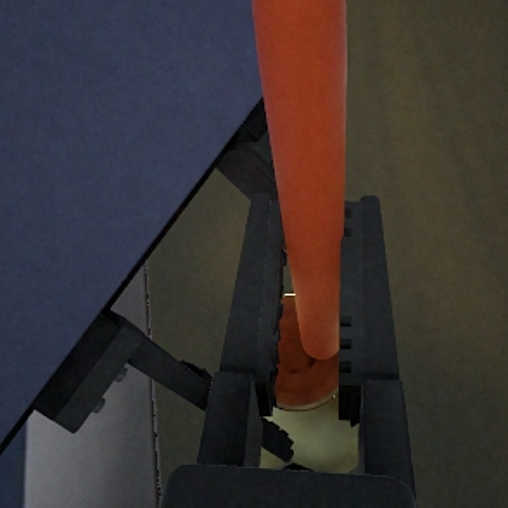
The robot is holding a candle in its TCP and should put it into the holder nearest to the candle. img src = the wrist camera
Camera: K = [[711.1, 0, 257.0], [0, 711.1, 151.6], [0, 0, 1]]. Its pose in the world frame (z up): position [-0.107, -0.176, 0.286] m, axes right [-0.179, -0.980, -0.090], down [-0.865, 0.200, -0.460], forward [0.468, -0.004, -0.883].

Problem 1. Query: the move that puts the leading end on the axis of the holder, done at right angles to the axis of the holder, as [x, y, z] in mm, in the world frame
[-0.5, 7.9, 0.0]
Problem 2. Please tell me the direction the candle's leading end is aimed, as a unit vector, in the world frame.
[-0.01, 0.00, -1.00]
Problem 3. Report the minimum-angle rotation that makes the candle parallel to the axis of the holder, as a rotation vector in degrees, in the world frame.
[0, -1, 0]
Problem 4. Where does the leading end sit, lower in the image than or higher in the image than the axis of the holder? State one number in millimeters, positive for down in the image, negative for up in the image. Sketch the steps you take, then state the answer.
Leading end at (321, 340), holder at (295, 349)
Gap along the axis ≈ 2.3 mm
Pushed straight in, it lands at (321, 342)
Its miss has a component of 6.5 px up in the image
Scale that way ≈ 3.4 px/mm
Offset = 6.5 / 3.4 = 1.9 mm
Final answer: -1.9
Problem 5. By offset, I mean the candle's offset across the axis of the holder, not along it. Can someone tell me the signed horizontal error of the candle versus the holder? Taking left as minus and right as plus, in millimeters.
+7.7 mm
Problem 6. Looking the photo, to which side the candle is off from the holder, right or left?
Right
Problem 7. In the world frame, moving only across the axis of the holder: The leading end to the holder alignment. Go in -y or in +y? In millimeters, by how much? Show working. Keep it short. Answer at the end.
Move right ≈ -7.7 mm, along [-0.18, -0.98, 0.00]
Move down in the image ≈ 1.9 mm, along [-0.98, 0.18, 0.00]
y: -7.7 × -0.98 + 1.9 × 0.18 = 7.9 mm
Final answer: 7.9 mm +y
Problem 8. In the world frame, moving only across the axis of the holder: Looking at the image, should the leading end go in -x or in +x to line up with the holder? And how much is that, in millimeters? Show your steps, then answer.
Move right ≈ -7.7 mm, along [-0.18, -0.98, 0.00]
Move down in the image ≈ 1.9 mm, along [-0.98, 0.18, 0.00]
x: -7.7 × -0.18 + 1.9 × -0.98 = -0.5 mm
Final answer: 0.5 mm -x
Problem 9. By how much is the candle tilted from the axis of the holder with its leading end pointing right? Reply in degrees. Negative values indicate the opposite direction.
0
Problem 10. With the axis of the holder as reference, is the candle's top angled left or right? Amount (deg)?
0°
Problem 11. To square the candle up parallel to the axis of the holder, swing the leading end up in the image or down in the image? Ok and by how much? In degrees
1° up
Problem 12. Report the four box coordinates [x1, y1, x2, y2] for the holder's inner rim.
[244, 298, 347, 403]
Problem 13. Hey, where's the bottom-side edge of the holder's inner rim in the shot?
(297, 403)
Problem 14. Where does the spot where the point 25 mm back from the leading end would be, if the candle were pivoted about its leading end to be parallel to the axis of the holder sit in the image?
(320, 318)
